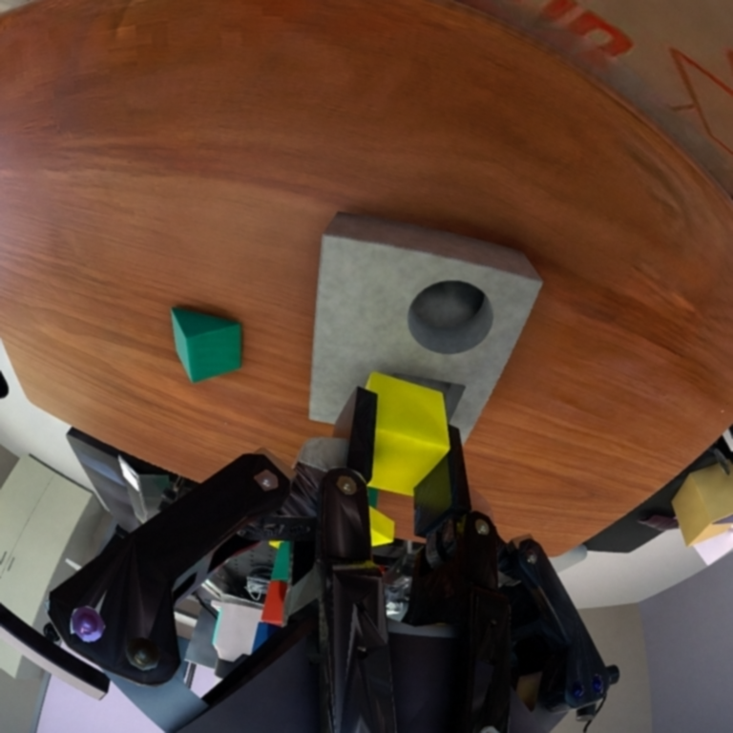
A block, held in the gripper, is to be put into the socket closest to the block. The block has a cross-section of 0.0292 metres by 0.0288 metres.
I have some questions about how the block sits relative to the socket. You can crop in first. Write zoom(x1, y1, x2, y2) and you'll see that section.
zoom(290, 260, 520, 490)
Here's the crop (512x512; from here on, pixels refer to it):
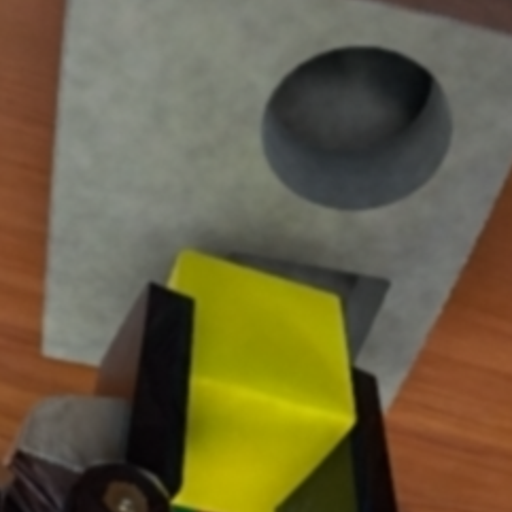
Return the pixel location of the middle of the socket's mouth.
[290, 324]
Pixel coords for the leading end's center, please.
[233, 331]
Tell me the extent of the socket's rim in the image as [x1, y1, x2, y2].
[198, 250, 392, 387]
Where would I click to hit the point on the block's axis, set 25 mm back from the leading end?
[229, 437]
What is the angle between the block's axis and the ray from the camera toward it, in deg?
40 deg
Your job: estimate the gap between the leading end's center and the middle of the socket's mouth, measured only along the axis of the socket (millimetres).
6.5 mm
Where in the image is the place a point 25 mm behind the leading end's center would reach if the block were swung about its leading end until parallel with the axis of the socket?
[225, 447]
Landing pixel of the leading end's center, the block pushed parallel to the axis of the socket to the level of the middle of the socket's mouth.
[234, 306]
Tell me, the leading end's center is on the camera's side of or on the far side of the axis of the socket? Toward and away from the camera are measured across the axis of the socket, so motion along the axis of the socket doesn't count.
camera's side
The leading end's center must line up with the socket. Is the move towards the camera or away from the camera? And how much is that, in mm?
away, 4.5 mm
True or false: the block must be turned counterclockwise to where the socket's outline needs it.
True
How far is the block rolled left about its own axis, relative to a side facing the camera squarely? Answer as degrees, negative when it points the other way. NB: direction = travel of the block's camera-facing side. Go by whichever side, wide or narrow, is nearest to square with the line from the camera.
-19
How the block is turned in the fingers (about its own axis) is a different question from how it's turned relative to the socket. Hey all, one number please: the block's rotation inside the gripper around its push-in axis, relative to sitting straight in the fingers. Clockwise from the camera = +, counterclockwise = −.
-8°
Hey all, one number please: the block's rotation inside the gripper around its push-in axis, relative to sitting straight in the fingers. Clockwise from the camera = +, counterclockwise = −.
-8°
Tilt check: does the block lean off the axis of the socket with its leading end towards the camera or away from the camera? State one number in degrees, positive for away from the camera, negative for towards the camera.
6
